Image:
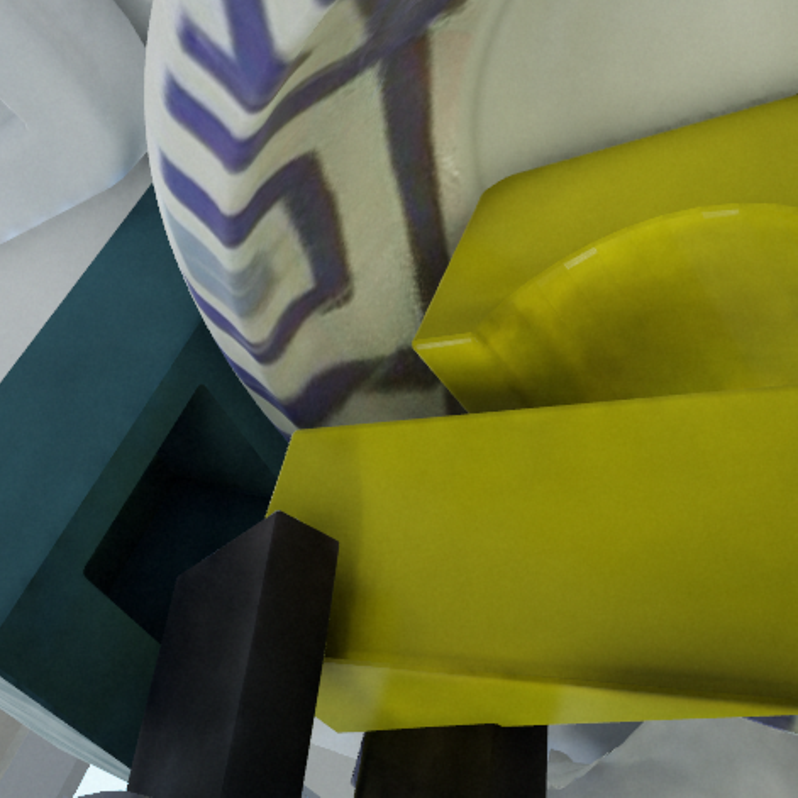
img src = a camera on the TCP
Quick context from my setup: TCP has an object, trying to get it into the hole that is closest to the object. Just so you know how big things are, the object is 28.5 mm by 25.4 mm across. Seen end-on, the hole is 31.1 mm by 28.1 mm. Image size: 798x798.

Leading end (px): (313, 581)
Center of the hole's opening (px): (198, 530)
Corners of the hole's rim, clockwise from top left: (201, 381), (291, 496), (195, 676), (80, 573)
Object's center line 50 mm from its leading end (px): (774, 595)
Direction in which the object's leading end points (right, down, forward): [-0.79, 0.10, 0.60]
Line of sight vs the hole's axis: 47.5°
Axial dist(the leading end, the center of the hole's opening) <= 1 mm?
No
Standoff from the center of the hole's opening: 22 mm
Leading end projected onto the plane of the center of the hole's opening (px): (184, 550)
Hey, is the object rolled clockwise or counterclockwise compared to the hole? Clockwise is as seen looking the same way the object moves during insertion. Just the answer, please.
Counterclockwise
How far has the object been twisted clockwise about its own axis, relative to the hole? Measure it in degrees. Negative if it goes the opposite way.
-4.2
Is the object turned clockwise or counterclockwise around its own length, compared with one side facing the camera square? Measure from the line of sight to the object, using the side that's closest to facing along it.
Clockwise
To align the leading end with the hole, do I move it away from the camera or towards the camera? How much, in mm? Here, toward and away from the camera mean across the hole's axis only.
Away, 2 mm
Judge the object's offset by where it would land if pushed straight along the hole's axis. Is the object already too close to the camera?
Yes
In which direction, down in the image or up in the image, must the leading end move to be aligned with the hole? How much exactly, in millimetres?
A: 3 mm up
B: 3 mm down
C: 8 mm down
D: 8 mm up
A
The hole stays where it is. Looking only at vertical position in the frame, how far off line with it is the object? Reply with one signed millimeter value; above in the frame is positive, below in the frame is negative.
-3 mm
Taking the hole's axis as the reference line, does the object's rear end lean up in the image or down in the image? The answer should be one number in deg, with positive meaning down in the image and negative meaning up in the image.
-9.6
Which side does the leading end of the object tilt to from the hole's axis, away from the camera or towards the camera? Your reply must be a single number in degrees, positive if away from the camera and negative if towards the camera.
-0.3
